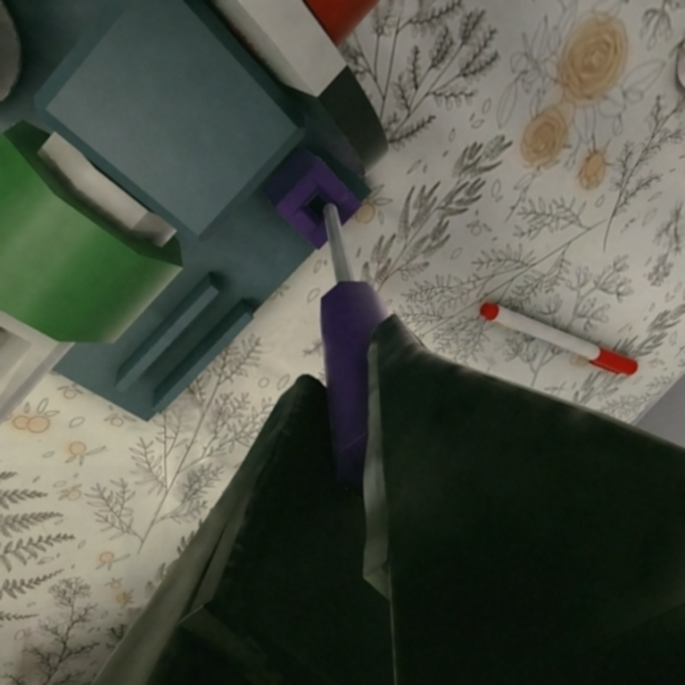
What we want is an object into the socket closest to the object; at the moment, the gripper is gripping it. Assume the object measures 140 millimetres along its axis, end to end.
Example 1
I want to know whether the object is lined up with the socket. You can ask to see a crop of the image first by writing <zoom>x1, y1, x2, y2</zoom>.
<zoom>270, 160, 380, 270</zoom>
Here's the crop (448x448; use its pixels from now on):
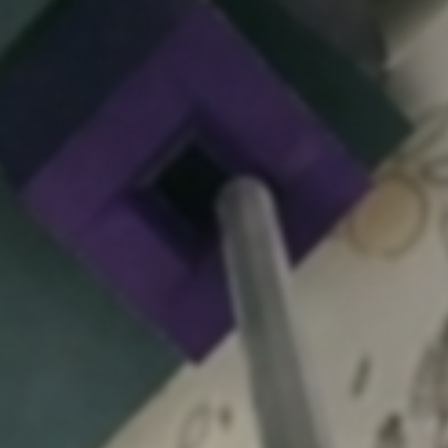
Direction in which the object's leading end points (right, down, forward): [-0.09, -0.53, 0.84]
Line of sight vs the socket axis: 19°
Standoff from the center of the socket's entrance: 1.8 mm
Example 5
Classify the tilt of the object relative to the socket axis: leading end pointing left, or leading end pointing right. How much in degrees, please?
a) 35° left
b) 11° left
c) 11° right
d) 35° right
c
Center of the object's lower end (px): (242, 196)
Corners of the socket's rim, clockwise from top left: (202, 109), (278, 189), (199, 270), (121, 193)
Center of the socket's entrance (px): (200, 191)
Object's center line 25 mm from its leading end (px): (261, 283)
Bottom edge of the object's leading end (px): (243, 220)
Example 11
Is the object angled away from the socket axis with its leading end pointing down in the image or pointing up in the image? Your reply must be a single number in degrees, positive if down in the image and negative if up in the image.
-3
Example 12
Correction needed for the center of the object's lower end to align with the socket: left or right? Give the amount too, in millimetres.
3.8 mm left
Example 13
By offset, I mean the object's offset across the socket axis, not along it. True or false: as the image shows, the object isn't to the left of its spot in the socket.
True
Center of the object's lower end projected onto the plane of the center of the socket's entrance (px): (238, 192)
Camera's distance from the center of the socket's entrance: 20.9 cm
